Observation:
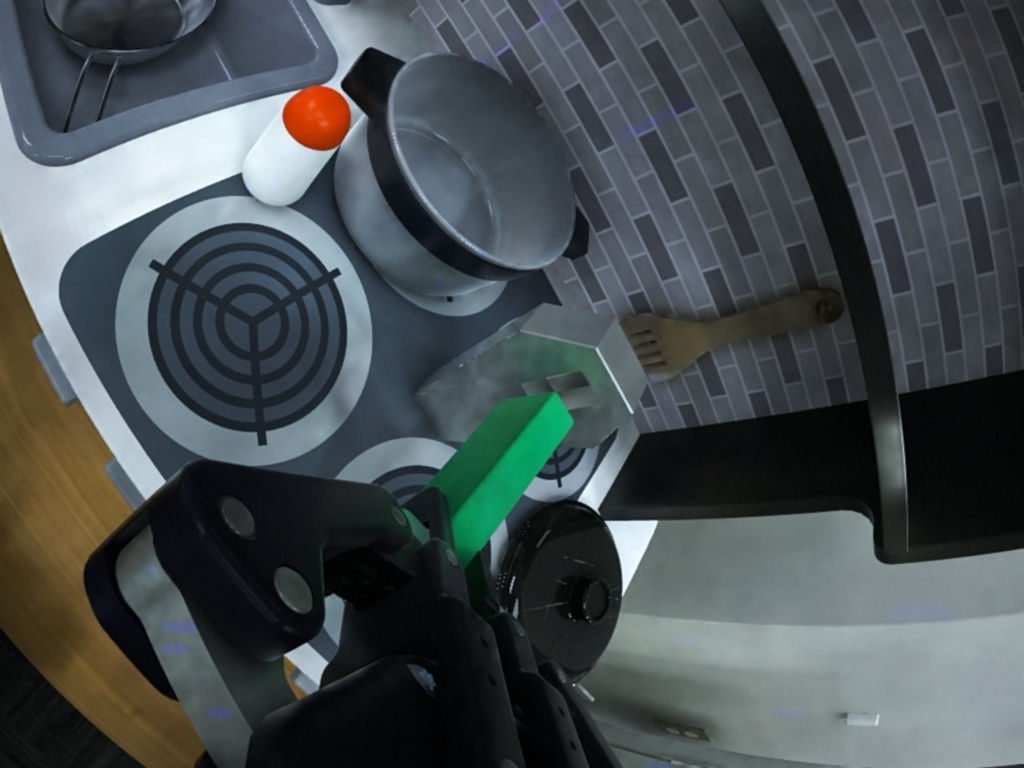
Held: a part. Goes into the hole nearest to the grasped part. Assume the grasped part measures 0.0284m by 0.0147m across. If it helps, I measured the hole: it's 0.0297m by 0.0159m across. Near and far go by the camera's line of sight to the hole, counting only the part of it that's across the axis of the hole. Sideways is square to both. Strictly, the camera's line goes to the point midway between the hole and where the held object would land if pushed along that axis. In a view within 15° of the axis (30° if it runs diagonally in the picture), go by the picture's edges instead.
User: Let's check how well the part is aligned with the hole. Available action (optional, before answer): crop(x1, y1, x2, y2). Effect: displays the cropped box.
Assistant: crop(440, 320, 660, 540)
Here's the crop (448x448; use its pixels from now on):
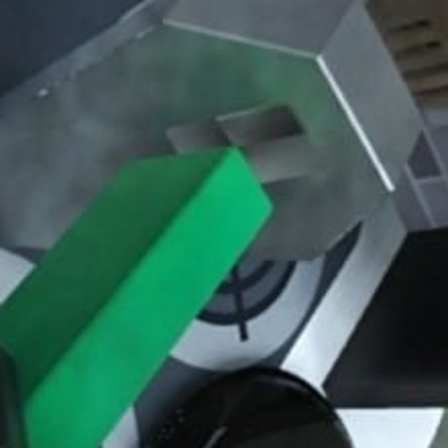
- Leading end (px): (198, 183)
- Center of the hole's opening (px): (242, 150)
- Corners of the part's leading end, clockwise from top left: (125, 159), (237, 141), (277, 208), (164, 219)
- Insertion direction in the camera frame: [0.47, -0.60, 0.64]
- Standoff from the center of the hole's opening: 9.7 mm
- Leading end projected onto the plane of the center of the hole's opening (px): (221, 149)
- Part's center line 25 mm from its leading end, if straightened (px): (131, 279)
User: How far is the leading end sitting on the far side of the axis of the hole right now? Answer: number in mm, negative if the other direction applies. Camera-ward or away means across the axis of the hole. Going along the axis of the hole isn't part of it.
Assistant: 3.3
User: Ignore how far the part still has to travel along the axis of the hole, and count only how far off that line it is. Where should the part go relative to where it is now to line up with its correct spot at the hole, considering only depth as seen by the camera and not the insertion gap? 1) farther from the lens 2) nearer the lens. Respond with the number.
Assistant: 2
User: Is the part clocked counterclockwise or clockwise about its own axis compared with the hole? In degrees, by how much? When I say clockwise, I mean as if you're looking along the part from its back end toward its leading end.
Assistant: 0 degrees
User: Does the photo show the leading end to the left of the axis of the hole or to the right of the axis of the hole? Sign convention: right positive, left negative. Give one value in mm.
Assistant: -3.3
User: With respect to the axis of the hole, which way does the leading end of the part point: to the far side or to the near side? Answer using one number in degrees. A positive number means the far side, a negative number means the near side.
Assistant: -3
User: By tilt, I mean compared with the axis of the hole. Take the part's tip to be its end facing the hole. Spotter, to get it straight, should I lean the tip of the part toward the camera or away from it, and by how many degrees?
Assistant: Away from the camera, 3°
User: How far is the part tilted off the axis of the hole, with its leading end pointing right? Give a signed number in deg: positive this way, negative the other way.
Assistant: 3
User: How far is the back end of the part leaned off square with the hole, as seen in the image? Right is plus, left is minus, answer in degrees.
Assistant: -3°
